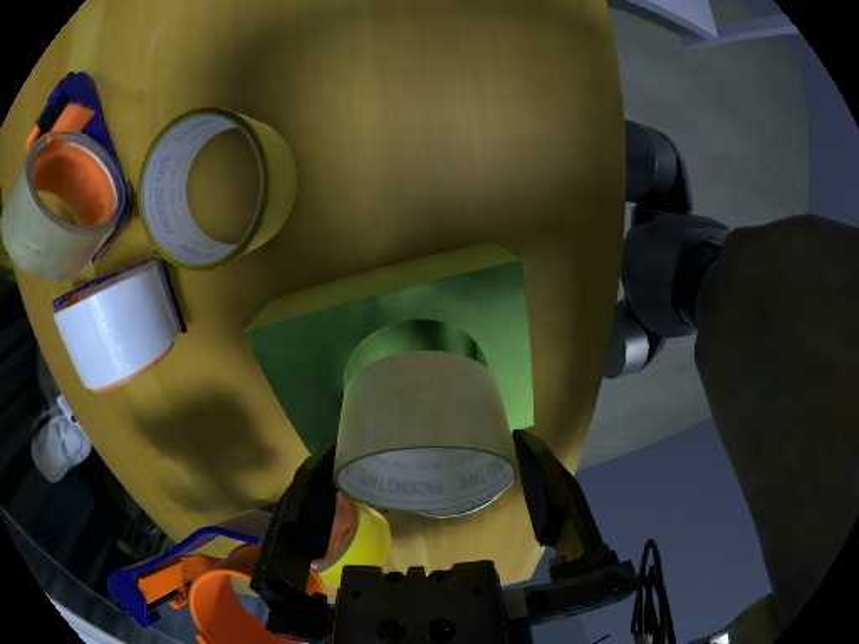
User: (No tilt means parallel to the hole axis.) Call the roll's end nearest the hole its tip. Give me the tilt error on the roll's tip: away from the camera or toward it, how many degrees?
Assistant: Toward the camera, 15°
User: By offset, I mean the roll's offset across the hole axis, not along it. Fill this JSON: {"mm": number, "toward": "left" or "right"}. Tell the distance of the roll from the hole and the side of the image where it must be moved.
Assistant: {"mm": 1.4, "toward": "left"}
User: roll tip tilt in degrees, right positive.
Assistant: 5
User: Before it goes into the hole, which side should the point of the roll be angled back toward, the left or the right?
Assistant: It should be angled back toward the left.
